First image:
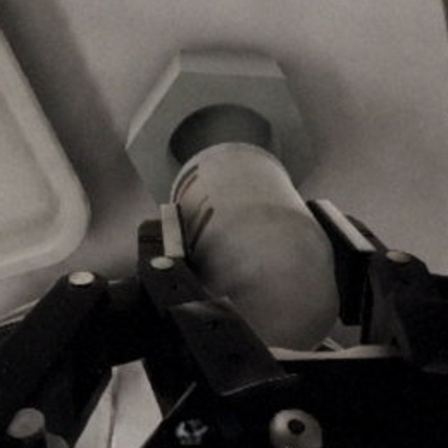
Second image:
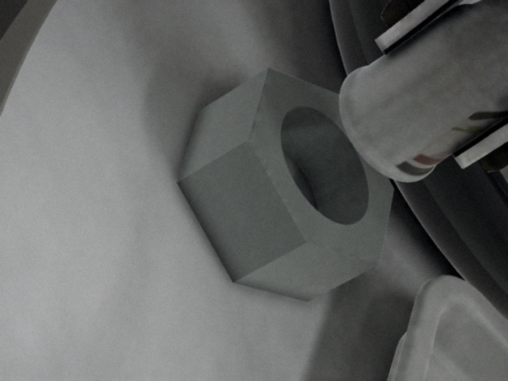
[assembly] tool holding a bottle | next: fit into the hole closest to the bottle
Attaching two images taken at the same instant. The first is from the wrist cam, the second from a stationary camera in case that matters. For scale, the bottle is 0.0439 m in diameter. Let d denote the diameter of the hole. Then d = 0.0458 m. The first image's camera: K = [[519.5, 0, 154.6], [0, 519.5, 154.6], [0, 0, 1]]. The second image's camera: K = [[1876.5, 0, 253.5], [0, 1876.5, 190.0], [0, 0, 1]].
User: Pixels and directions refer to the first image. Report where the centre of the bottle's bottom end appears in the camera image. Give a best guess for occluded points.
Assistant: (230, 200)
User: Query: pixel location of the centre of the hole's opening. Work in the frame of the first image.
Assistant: (223, 157)
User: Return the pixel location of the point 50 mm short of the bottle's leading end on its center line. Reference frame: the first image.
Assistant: (261, 271)
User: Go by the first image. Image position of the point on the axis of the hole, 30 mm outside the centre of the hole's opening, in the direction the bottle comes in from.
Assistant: (229, 194)
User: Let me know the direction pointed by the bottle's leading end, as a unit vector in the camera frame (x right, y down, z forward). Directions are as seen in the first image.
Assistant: [-0.03, -0.30, 0.95]
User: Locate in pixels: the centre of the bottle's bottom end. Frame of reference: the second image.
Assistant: (386, 126)
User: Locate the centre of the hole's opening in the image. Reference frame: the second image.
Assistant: (325, 165)
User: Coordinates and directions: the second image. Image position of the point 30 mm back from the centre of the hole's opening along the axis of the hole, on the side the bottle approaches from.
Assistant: (390, 127)
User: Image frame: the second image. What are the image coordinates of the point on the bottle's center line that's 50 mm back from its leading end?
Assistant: (487, 56)
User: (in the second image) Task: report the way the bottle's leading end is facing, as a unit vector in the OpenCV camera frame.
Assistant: [-0.61, 0.43, 0.67]
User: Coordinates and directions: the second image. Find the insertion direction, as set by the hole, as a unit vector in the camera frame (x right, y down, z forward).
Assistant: [-0.72, 0.42, 0.56]
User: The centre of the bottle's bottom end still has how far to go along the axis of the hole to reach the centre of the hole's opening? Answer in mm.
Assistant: 27 mm
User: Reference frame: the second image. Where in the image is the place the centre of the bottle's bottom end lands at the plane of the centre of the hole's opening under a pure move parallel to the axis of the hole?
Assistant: (329, 158)
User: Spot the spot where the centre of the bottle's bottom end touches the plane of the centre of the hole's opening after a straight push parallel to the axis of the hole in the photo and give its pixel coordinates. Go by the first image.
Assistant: (225, 166)
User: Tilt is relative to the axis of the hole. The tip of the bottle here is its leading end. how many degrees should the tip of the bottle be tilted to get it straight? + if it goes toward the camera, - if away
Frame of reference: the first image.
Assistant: +7°
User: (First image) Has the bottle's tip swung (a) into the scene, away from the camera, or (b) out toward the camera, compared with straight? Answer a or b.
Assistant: a
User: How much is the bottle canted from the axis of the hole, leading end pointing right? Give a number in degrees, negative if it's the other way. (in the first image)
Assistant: -6
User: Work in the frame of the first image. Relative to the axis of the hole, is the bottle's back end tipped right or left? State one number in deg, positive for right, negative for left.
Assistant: +6
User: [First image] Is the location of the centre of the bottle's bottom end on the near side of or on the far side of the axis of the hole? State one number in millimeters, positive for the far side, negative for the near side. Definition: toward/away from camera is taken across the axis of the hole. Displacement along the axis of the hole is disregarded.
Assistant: +4
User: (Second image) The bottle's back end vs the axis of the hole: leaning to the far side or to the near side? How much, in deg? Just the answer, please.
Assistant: Near side, 8 deg
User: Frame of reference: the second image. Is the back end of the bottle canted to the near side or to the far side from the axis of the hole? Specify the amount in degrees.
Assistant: Near side, 8 deg
